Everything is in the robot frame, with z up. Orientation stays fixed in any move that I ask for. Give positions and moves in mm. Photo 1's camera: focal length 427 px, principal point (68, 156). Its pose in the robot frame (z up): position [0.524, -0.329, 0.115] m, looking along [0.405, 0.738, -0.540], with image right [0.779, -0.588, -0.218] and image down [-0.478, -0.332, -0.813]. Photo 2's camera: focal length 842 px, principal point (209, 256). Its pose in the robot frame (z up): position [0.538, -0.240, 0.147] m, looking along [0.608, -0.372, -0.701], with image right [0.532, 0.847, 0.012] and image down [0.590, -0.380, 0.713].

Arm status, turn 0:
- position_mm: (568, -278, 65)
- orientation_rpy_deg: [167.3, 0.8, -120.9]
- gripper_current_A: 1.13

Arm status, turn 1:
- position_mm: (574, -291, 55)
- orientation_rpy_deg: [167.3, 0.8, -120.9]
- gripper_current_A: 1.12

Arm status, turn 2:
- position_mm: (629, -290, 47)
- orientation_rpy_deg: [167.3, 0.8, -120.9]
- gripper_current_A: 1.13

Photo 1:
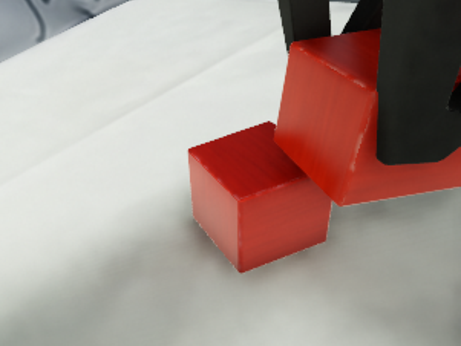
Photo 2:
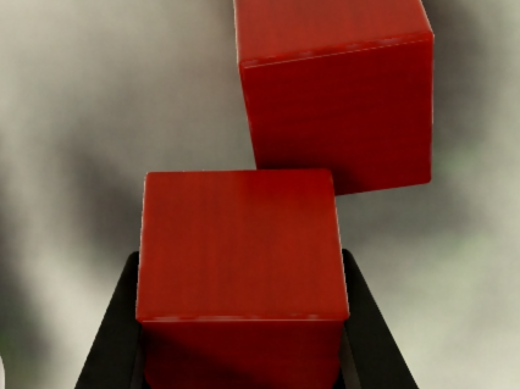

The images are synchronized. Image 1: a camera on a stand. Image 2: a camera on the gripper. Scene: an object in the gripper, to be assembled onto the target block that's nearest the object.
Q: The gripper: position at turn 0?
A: (568, -278, 65)

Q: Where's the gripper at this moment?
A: (629, -290, 47)

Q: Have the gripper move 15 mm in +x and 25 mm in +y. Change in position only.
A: (15, 25, 0)
